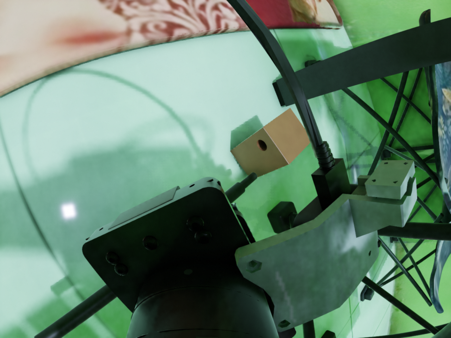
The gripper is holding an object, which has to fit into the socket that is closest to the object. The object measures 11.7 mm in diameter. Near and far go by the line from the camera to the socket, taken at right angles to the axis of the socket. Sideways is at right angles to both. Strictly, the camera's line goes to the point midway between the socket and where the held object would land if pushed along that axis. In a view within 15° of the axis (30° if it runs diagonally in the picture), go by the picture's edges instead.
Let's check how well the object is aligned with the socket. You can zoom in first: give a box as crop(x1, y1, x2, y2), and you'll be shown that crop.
crop(200, 110, 300, 210)
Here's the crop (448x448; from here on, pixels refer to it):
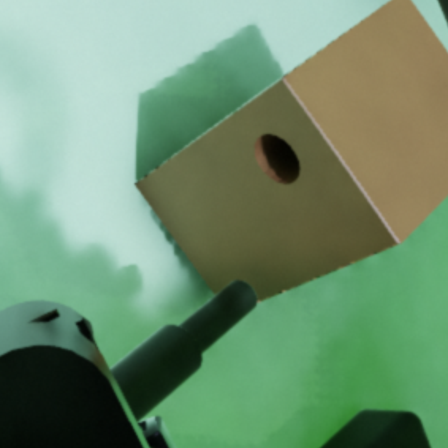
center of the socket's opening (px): (276, 159)
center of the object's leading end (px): (244, 293)
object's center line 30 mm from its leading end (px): (158, 365)
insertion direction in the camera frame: [0.69, -0.54, 0.49]
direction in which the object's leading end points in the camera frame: [0.66, -0.48, 0.58]
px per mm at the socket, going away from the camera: 2.9
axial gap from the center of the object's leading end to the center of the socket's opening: 23.2 mm
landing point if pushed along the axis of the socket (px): (305, 238)
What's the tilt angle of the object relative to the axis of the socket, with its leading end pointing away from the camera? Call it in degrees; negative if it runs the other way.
6
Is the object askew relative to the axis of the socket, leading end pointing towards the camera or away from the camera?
away
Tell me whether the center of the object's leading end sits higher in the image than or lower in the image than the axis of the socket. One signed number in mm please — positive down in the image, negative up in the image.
18.2
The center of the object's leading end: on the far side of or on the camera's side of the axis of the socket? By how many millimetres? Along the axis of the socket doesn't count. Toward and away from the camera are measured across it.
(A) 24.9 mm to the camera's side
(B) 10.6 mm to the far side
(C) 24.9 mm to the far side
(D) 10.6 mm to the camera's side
B
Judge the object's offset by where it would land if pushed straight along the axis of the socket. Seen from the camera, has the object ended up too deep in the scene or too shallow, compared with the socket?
Too deep
